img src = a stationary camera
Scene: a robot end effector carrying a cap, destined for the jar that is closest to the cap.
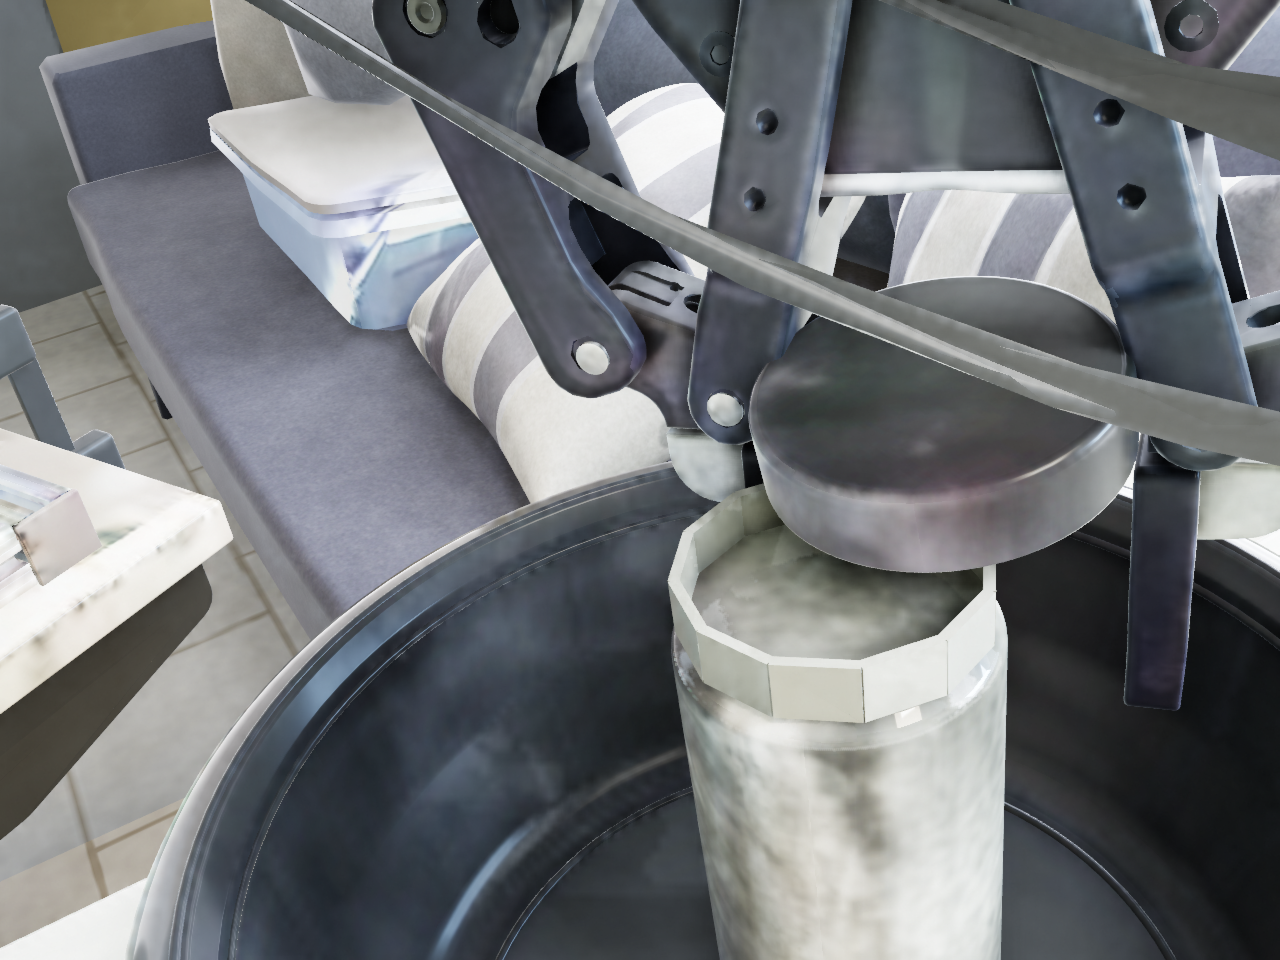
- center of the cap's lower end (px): (944,447)
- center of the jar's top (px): (831,559)
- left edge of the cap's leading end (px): (764,469)
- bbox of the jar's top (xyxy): [670, 470, 997, 668]
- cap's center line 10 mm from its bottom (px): (934,381)
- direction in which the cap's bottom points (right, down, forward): [0.25, 0.76, 0.60]
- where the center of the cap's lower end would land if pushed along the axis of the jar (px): (944,490)
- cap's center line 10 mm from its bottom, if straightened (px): (943,376)
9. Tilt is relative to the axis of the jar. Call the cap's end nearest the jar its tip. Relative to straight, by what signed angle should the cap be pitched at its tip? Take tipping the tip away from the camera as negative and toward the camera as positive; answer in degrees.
+6°
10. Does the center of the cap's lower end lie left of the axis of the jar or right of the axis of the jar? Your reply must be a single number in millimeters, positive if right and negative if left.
+13.8
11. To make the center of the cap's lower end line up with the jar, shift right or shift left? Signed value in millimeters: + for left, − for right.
+13.8
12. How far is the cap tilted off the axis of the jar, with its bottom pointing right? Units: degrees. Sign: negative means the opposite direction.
+7
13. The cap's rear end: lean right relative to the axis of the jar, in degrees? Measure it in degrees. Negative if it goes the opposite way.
-7
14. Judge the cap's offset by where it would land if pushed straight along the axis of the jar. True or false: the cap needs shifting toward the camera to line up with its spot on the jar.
True
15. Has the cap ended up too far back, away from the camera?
Yes
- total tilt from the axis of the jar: 9°
